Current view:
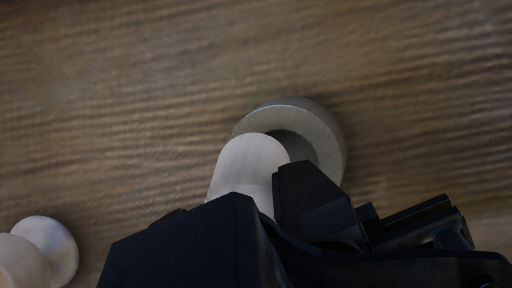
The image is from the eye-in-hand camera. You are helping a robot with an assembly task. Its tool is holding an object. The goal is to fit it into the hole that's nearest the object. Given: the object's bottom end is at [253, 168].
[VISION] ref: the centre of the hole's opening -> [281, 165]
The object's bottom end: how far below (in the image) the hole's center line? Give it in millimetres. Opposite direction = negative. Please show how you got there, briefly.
Leading end at [253, 168], hole at [281, 165]
Gap along the axis ≈ 17.0 mm
Pushed straight in, it lands at [262, 159]
Its miss has a component of 5.5 px up in the image
Scale that way ≈ 2.25 px/mm
Offset = 5.5 / 2.25 = 2.4 mm
Final answer: -2.4
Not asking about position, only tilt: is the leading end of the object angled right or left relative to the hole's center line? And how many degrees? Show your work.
Leading end at [253, 168]
30 mm back along its center line: [252, 191]
If it were straight, that would be at [236, 189]
The difference has a component of 16.0 px right
At about 2.76 px/mm, that's 16.0 / 2.76 = 5.8 mm
Its rear end leans asin(5.8 / 30) = 11° that way, so its leading end points left
Final answer: 11 degrees left
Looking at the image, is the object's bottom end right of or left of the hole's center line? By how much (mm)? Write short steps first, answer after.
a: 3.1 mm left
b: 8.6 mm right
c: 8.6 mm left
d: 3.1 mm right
Leading end at [253, 168], hole at [281, 165]
Gap along the axis ≈ 17.0 mm
Pushed straight in, it lands at [262, 159]
Its miss has a component of 19.7 px left
Scale that way ≈ 2.29 px/mm
Offset = 19.7 / 2.29 = 8.6 mm
Final answer: c
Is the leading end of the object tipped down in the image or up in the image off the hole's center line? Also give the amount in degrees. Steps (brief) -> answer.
Leading end at [253, 168]
30 mm back along its center line: [252, 191]
If it were straight, that would be at [236, 189]
The difference has a component of 1.8 px down in the image
At about 2.71 px/mm, that's 1.8 / 2.71 = 0.7 mm
Its rear end leans asin(0.7 / 30) = 1° that way, so its leading end points up in the image
Final answer: 1 degree up
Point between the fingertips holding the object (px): [245, 218]
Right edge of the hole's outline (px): [318, 167]
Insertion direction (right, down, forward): [0.21, -0.20, 0.96]
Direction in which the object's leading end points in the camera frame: [0.01, -0.23, 0.97]
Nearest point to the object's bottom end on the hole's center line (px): [274, 175]
